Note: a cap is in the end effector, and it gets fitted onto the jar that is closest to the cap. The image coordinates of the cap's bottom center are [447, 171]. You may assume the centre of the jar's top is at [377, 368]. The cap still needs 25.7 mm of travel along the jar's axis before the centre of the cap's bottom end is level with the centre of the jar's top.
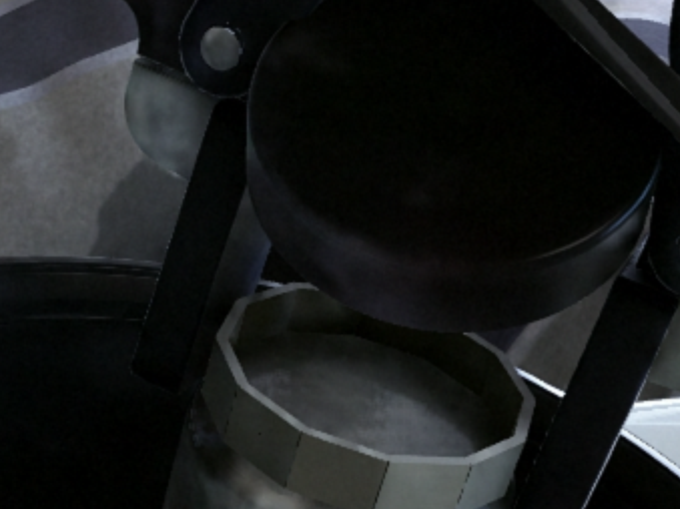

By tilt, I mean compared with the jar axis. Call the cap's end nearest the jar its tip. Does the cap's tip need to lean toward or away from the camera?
It needs to lean toward the camera.

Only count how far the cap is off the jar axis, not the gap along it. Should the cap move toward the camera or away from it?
toward

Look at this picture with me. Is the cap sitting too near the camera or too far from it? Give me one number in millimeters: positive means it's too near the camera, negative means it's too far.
-2 mm

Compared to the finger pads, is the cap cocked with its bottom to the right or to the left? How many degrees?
3° right

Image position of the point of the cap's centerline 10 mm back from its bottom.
[457, 110]

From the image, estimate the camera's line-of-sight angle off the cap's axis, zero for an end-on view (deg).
41

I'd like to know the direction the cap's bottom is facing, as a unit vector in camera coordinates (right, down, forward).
[0.00, 0.53, 0.85]

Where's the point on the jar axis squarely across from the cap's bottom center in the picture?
[439, 175]

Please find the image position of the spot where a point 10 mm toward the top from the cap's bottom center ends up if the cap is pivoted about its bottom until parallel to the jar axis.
[473, 89]

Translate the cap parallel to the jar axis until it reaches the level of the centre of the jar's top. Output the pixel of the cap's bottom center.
[384, 364]
